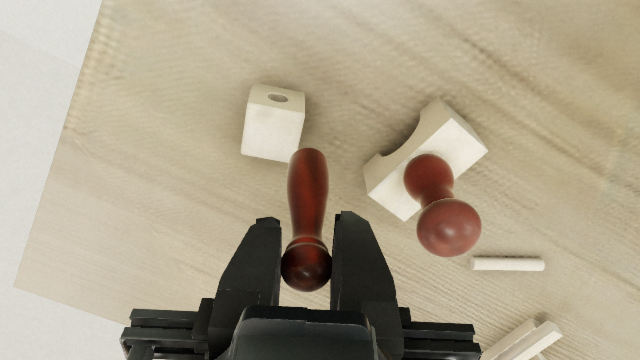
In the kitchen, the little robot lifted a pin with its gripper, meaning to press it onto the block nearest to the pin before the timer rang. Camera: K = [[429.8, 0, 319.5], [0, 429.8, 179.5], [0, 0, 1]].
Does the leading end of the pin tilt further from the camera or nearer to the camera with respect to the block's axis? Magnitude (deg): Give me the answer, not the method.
Nearer, 5 deg

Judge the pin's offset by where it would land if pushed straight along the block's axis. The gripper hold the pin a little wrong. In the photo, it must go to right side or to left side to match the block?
Left side

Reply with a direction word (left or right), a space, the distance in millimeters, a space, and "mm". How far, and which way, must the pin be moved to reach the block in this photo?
left 19 mm

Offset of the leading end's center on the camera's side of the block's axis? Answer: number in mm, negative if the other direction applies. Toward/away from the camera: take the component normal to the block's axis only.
-2

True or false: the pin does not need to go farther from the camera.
True

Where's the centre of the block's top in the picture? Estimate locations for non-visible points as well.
(271, 135)

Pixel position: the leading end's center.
(308, 162)

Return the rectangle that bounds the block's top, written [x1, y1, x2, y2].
[240, 102, 305, 165]

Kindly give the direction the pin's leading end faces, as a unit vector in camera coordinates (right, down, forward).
[-0.01, -0.61, 0.79]

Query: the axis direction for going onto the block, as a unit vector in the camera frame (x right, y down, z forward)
[-0.01, -0.54, 0.84]

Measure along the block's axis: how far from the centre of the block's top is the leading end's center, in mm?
20 mm

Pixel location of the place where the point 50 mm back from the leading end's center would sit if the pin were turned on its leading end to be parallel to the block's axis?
(306, 230)

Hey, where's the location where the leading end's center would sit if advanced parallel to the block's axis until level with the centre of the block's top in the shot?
(308, 143)
